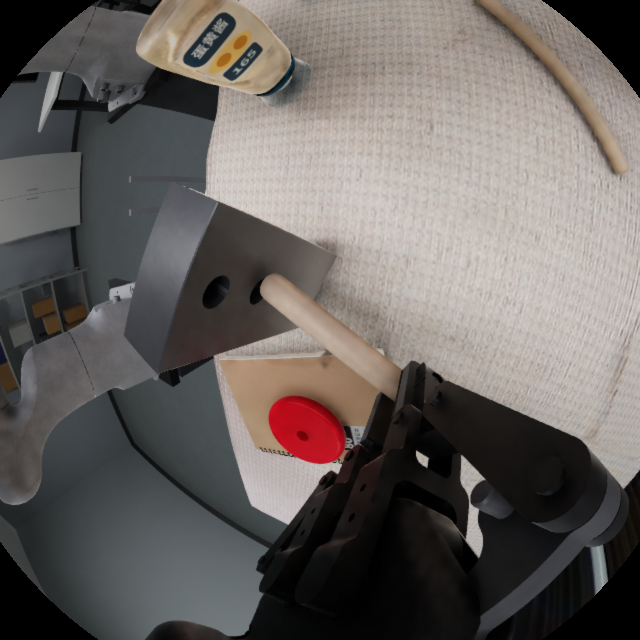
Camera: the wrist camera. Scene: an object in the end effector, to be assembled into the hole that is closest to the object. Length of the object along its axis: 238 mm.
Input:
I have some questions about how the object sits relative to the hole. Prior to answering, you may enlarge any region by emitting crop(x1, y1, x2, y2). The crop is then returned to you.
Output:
crop(210, 230, 360, 380)
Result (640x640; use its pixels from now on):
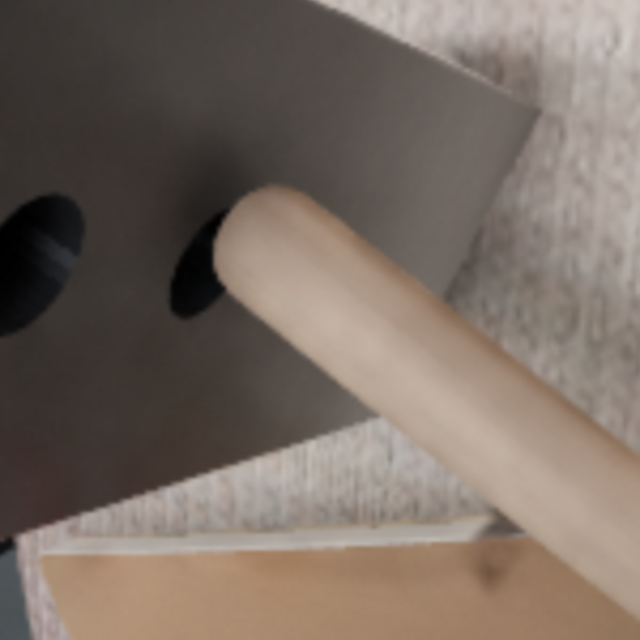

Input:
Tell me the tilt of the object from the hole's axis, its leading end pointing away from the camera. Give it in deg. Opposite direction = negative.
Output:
-5

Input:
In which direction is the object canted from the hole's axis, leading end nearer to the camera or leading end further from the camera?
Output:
Nearer

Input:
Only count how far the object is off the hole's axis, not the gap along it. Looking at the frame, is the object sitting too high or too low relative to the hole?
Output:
Too high

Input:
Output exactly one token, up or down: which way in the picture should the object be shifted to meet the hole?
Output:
down

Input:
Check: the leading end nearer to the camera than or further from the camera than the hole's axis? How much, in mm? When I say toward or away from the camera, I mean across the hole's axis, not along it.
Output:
5.9 mm nearer

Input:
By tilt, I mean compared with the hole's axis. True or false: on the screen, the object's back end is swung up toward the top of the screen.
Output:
False

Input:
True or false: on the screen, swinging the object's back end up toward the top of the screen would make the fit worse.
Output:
False
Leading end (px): [239, 220]
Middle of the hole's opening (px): [211, 263]
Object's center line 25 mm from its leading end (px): [398, 341]
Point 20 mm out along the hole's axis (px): [335, 342]
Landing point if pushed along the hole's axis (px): [220, 209]
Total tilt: 7 degrees
